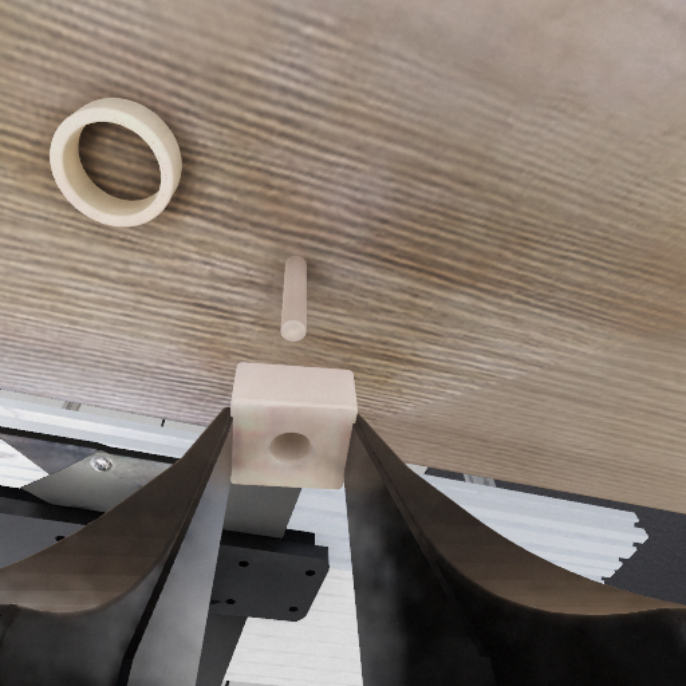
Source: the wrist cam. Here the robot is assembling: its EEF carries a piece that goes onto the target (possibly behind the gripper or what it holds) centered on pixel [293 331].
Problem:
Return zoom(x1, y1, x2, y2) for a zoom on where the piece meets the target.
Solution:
zoom(140, 280, 360, 500)
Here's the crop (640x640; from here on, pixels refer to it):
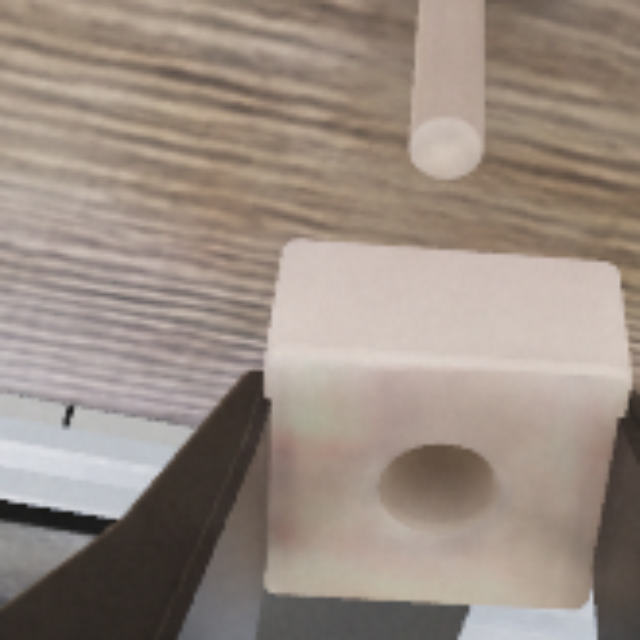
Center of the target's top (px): (446, 149)
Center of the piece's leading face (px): (441, 373)
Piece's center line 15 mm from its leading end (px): (438, 488)
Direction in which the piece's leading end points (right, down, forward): [-0.06, -0.56, 0.83]
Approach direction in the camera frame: [-0.05, -0.57, 0.82]
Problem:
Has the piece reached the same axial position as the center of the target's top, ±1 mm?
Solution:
No
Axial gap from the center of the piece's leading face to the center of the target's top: 43 mm
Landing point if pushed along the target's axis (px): (450, 122)
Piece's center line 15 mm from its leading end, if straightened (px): (437, 489)
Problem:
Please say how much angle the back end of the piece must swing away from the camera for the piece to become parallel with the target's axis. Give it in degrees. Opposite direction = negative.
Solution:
1
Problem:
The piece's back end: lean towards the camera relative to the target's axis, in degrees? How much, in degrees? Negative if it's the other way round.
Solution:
1
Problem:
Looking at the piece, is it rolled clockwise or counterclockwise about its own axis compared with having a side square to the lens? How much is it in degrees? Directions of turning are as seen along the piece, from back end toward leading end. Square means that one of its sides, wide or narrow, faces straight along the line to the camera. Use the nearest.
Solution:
Clockwise, 4°
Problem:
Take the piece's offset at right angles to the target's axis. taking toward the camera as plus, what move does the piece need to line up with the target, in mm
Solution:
-4 mm
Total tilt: 1°
